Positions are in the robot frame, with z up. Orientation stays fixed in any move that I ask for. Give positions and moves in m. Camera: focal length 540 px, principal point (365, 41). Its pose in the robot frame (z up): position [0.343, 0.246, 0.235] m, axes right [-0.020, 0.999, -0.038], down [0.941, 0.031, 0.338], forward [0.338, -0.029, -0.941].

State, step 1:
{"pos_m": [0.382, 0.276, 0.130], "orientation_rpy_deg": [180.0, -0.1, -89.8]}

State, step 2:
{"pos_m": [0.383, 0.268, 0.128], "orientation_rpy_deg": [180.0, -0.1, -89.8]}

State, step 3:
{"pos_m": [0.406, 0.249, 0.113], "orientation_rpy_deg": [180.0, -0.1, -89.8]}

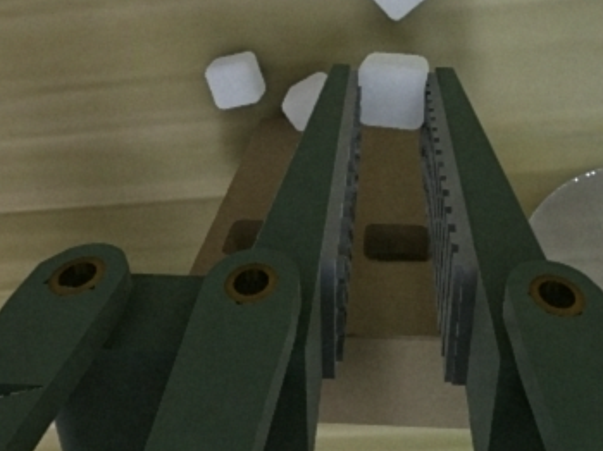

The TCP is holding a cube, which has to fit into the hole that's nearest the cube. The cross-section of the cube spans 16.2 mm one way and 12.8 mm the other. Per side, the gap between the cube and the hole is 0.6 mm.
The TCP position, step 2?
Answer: [0.383, 0.268, 0.128]
